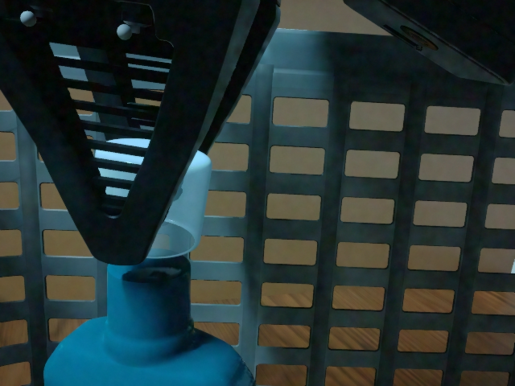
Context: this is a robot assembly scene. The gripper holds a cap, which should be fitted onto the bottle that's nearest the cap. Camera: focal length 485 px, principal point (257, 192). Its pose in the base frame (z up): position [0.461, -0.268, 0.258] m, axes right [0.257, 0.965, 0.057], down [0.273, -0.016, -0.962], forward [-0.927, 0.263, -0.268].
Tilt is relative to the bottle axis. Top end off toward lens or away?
toward
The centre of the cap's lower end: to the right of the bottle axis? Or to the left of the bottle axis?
Left
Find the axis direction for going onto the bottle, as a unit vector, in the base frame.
[0.00, 0.00, -1.00]
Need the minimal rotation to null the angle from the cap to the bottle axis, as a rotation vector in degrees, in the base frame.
[6, -3, 0]
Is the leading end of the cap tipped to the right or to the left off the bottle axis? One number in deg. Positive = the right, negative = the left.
-6
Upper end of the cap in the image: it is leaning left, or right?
right
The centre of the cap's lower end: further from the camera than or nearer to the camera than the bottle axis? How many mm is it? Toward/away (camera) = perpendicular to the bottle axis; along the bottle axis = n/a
1.7 mm nearer
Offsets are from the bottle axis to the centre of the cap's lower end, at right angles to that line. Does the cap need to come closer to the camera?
No.
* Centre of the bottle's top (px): (149, 261)
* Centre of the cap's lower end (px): (146, 235)
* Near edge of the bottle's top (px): (149, 280)
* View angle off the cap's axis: 67°
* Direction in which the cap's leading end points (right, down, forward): [-0.17, 0.94, 0.28]
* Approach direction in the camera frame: [-0.06, 0.96, 0.27]
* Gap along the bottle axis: 9.5 mm
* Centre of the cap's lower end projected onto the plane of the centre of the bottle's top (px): (146, 264)
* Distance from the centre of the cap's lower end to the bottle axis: 1.9 mm
